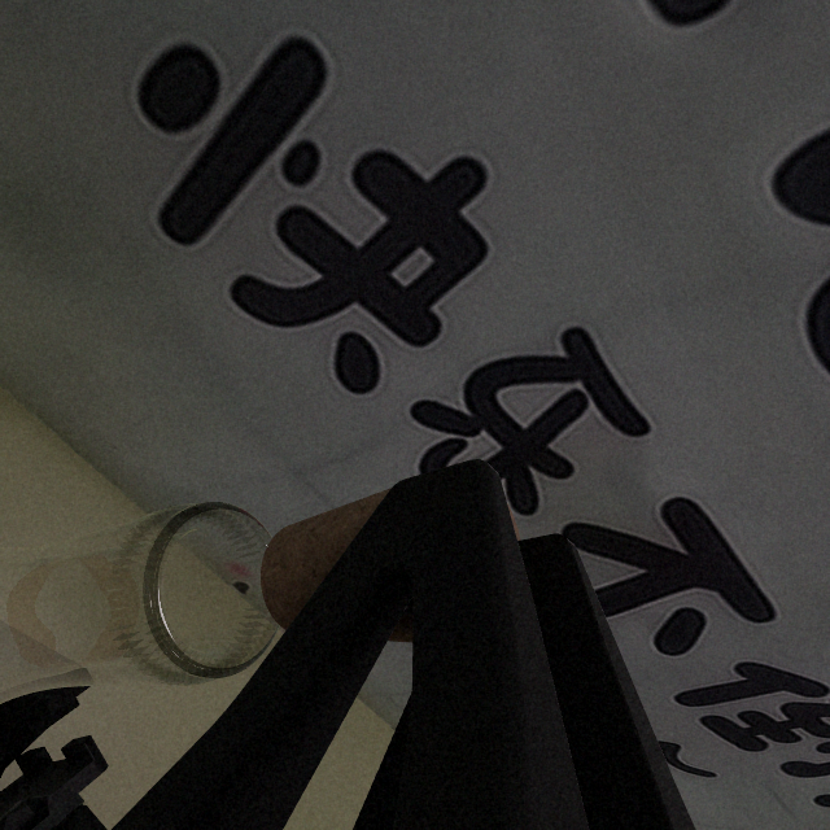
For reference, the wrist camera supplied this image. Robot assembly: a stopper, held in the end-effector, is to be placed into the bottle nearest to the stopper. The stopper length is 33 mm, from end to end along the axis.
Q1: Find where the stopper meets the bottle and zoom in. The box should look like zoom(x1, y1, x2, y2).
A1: zoom(130, 480, 380, 730)
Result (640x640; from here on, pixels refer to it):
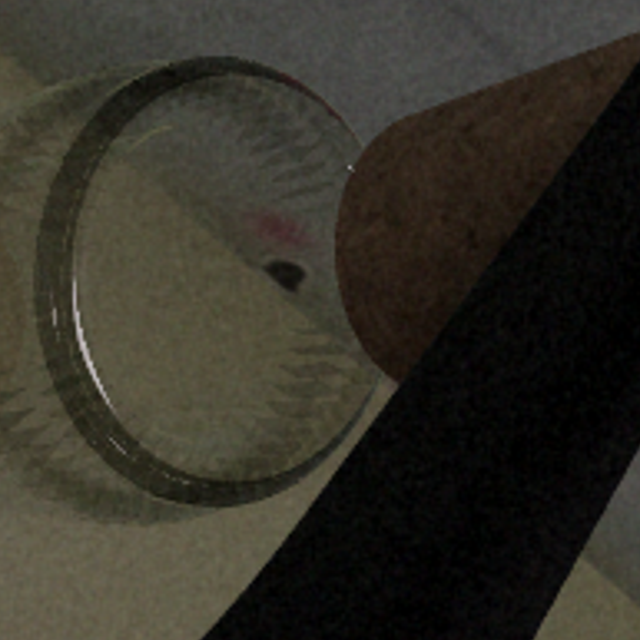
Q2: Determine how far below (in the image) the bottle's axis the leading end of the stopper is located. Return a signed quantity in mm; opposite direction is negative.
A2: 0.7
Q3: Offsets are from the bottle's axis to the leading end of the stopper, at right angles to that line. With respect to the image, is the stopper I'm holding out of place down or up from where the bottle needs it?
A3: down
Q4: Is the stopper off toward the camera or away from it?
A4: away
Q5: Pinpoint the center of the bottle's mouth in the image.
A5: [246, 271]
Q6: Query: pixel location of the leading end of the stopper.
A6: [434, 252]
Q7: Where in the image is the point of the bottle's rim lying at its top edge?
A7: [228, 95]
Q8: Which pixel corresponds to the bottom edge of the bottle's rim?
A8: [264, 453]
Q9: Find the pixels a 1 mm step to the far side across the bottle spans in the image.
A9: 13.2
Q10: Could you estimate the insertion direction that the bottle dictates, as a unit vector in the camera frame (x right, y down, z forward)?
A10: [-0.78, 0.24, 0.57]
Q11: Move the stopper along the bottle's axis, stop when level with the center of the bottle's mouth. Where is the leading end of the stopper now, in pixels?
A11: [294, 275]
